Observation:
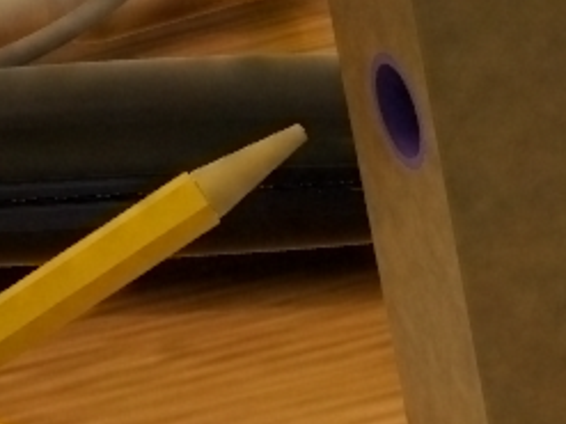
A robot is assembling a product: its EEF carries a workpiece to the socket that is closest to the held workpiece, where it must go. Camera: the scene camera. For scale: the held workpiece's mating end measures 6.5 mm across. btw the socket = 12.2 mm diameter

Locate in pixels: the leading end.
(303, 130)
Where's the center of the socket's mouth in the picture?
(397, 111)
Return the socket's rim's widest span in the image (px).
101 px
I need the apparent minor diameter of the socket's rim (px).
34 px
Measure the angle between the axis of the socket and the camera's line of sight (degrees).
70°
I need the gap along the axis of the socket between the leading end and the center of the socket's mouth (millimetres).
12.9 mm
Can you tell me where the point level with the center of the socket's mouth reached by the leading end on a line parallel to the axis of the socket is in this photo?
(398, 100)
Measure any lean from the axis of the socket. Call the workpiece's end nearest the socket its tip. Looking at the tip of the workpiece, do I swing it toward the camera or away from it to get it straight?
Away
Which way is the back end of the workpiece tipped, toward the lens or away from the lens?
Away from the lens
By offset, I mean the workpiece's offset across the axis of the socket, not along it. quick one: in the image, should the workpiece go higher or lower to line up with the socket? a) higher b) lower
b
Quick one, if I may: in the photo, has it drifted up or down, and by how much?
Up, 1.2 mm
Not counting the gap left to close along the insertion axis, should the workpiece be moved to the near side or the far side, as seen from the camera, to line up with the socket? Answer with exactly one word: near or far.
far
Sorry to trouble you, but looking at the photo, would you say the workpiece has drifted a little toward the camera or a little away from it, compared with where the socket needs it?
toward
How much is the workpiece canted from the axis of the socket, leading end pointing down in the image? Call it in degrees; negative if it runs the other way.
-15
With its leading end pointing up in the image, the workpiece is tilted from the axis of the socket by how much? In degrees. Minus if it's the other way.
15
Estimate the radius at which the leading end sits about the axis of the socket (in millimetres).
1.8 mm
